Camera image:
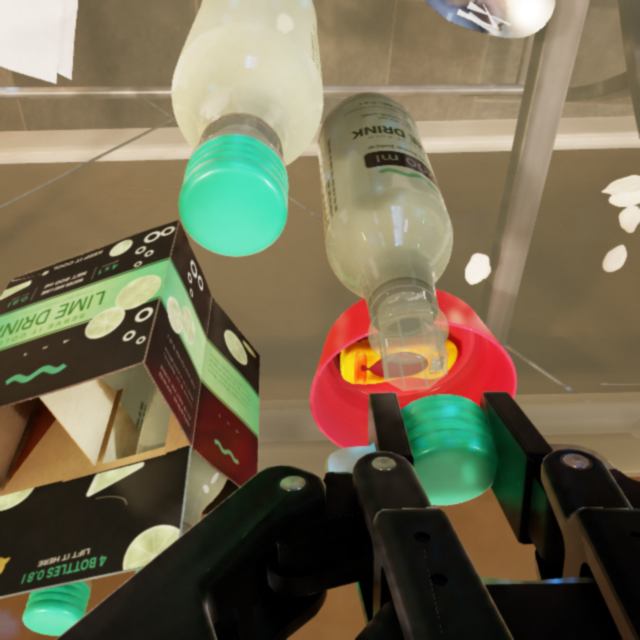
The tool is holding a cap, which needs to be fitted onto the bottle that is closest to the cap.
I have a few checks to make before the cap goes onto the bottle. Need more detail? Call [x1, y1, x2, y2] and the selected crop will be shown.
[340, 270, 570, 500]
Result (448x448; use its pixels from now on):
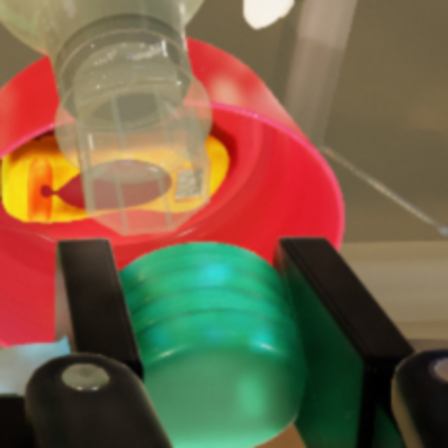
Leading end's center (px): (188, 303)
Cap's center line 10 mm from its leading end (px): (202, 361)
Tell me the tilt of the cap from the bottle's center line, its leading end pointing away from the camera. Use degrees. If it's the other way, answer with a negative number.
1
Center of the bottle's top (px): (147, 190)
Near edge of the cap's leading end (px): (175, 240)
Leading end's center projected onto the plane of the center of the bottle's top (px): (160, 181)
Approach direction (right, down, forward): [-0.03, -0.65, 0.76]
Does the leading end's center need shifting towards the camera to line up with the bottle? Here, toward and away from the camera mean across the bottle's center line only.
No
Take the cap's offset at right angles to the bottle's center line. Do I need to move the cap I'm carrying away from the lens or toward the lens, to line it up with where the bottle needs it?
I need to move it away from the lens.
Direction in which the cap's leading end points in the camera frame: [-0.03, -0.64, 0.77]
